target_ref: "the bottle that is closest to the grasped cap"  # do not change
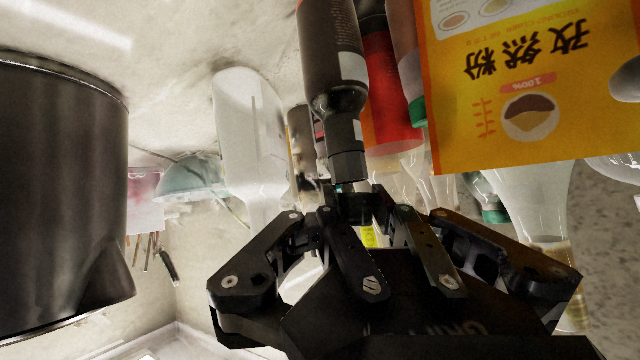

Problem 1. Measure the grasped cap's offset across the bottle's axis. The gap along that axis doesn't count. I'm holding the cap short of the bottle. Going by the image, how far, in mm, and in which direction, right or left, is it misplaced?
2 mm, left
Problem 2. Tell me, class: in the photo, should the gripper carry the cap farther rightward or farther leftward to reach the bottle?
It should carry it farther rightward.
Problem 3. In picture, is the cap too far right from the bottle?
No
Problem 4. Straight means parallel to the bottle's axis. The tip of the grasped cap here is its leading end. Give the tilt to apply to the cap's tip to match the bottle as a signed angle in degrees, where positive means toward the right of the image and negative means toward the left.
-7°
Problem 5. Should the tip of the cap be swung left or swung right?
It should be swung left.
